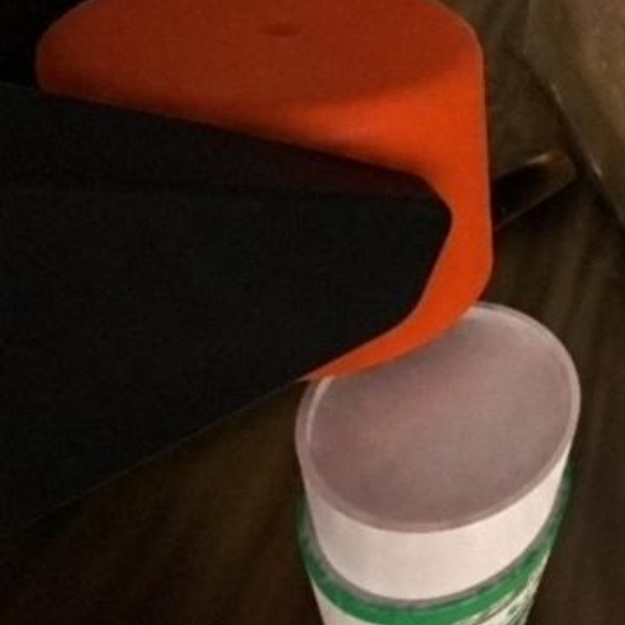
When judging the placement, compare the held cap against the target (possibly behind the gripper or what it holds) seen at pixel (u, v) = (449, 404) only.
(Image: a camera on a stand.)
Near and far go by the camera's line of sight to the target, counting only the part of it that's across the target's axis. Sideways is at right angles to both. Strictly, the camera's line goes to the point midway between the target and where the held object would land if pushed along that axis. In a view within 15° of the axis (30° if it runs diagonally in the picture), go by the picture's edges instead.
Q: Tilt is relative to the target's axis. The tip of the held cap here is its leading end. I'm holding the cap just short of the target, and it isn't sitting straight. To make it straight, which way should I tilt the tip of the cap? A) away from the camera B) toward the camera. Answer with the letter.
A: A
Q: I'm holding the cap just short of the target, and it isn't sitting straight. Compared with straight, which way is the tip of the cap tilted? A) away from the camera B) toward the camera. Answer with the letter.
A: B
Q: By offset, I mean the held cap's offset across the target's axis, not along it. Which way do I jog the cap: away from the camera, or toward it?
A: toward
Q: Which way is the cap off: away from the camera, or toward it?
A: away
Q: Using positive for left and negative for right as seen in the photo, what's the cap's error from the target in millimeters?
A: +8.7 mm
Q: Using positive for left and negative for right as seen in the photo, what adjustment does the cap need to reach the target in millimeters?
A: -8.7 mm
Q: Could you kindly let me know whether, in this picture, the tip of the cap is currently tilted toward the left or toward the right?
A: The tip is tilted toward the right.
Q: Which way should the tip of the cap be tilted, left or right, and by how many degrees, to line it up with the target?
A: Left, 3 degrees
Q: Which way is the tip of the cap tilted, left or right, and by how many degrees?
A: Right, 3 degrees
